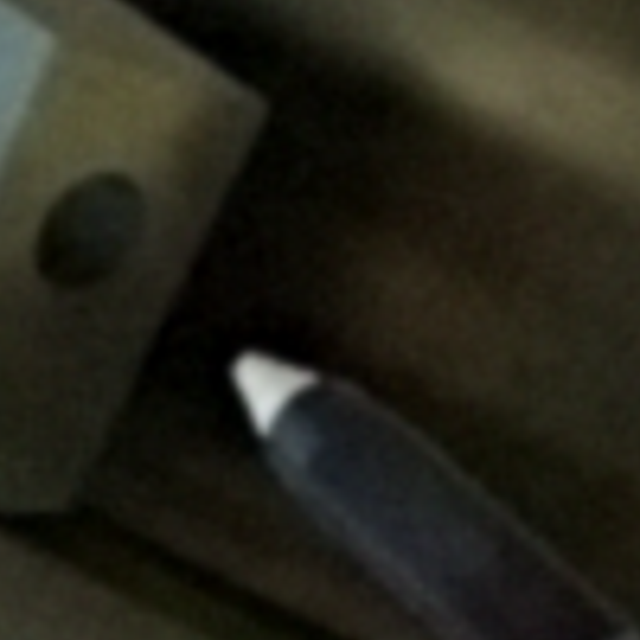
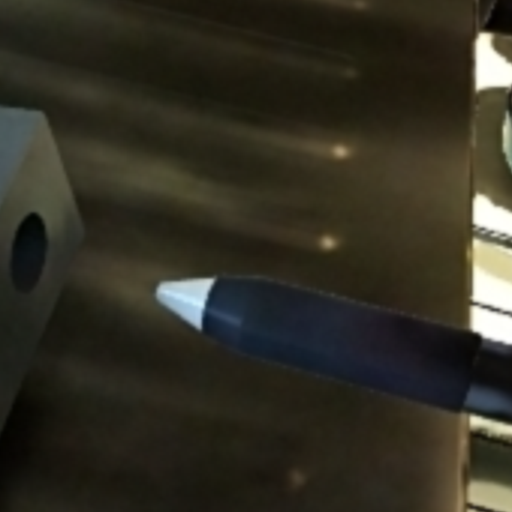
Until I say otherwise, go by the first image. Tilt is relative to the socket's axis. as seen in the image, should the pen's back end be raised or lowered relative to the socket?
it should be raised.

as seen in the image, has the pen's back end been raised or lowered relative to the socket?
it's been lowered.

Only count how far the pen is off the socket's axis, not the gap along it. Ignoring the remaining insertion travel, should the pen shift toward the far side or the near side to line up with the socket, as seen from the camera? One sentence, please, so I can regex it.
It should shift toward the near side.

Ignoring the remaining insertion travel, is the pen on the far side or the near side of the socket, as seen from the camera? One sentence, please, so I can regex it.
It is on the far side.

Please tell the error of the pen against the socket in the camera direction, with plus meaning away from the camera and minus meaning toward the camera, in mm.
+2 mm

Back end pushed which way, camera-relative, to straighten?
Toward the camera.

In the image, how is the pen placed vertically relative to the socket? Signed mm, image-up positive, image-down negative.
-1 mm

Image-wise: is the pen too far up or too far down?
Too far down

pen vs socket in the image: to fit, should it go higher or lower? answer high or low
high
